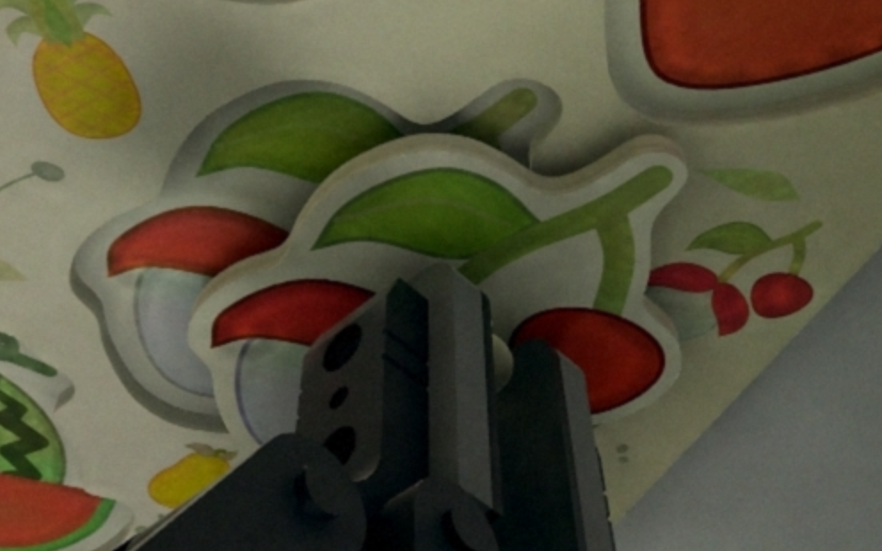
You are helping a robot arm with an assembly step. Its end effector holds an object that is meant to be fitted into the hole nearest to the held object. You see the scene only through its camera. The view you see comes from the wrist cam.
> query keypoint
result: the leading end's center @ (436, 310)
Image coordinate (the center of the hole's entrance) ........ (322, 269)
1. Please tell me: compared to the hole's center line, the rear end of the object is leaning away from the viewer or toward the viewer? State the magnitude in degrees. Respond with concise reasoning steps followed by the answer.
Leading end at (436, 310)
10 mm back along its center line: (436, 363)
If it were straight, that would be at (438, 363)
The difference has a component of 0.3 px away from the viewer
At about 5.45 px/mm, that's 0.3 / 5.45 = 0.1 mm
Its rear end leans asin(0.1 / 10) = 1° that way, so its leading end points toward the viewer
Answer: Away, 1°
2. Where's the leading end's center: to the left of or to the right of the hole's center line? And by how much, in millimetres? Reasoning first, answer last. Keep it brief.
Leading end at (436, 310), hole at (322, 269)
Gap along the axis ≈ 3.2 mm
Pushed straight in, it lands at (436, 294)
Its miss has a component of 114.4 px to the right
Scale that way ≈ 7.39 px/mm
Offset = 114.4 / 7.39 = 15.5 mm
Answer: Right, 15.5 mm
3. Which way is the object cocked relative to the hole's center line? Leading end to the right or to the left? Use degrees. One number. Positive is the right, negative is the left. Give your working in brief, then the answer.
Leading end at (436, 310)
10 mm back along its center line: (436, 363)
If it were straight, that would be at (438, 363)
The difference has a component of 1.5 px to the left
At about 7.77 px/mm, that's 1.5 / 7.77 = 0.2 mm
Its rear end leans asin(0.2 / 10) = 1° that way, so its leading end points to the right
Answer: 1
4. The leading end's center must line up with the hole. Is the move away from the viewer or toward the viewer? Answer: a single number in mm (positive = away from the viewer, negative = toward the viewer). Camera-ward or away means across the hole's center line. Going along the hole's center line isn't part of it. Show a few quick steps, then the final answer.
Leading end at (436, 310), hole at (322, 269)
Gap along the axis ≈ 3.2 mm
Pushed straight in, it lands at (436, 294)
Its miss has a component of 21.5 px away from the viewer
Scale that way ≈ 5.5 px/mm
Offset = 21.5 / 5.5 = 3.9 mm
Answer: -3.9
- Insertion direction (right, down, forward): [0.02, -0.68, 0.73]
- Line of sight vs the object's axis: 43°
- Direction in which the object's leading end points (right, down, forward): [0.04, -0.68, 0.73]
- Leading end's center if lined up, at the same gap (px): (321, 285)
